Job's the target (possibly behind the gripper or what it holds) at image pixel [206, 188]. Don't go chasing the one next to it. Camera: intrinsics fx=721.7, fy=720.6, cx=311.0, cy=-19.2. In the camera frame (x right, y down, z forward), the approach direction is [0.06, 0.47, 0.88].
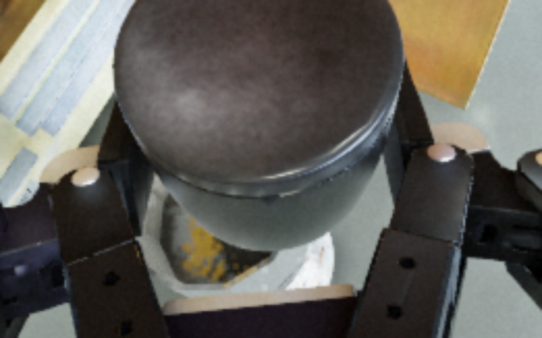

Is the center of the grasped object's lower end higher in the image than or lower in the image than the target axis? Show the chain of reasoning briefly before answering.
Lower end at (272, 150), target at (206, 188)
Gap along the axis ≈ 6.7 mm
Pushed straight on, it lands at (274, 157)
Its miss has a component of 29.9 px up in the image
Scale that way ≈ 3.86 px/mm
Offset = 29.9 / 3.86 = 7.7 mm
=> higher

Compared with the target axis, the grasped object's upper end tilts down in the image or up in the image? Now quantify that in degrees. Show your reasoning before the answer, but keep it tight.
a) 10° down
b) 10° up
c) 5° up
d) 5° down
Lower end at (272, 150)
50 mm back along its center line: (257, 41)
If it were straight, that would be at (243, 82)
The difference has a component of 42.4 px up in the image
At about 4.74 px/mm, that's 42.4 / 4.74 = 8.9 mm
Its upper end leans asin(8.9 / 50) = 10° that way, so its lower end points down in the image
=> b

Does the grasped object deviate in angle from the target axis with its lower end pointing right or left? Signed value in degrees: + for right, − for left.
-3

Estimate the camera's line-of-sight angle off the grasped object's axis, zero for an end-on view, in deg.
26

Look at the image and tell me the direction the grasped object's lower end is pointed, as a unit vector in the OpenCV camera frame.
[0.02, 0.62, 0.78]

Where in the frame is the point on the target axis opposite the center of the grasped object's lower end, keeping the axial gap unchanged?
(201, 182)
